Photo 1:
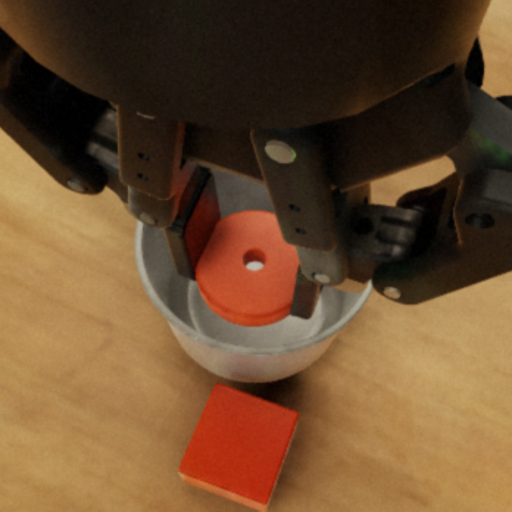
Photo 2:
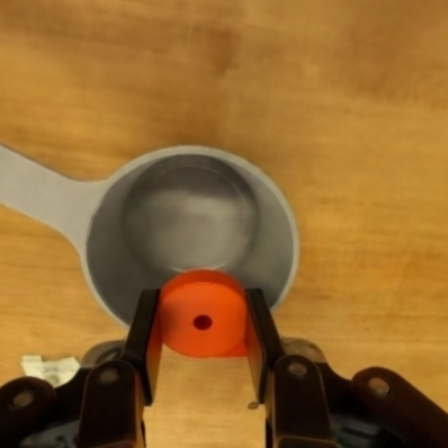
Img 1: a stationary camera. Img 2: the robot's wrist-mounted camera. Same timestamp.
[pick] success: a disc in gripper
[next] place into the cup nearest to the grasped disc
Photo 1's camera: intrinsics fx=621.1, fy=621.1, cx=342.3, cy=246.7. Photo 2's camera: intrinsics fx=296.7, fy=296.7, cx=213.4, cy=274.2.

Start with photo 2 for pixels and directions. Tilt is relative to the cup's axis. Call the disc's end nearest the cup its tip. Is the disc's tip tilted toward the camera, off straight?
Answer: Yes.
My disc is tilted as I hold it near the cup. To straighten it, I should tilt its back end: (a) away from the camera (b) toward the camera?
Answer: b
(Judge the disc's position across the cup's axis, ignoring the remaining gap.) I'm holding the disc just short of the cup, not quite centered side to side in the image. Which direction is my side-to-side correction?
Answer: Leftward.
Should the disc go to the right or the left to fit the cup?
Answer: It should go to the left.
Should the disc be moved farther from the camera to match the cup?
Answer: No
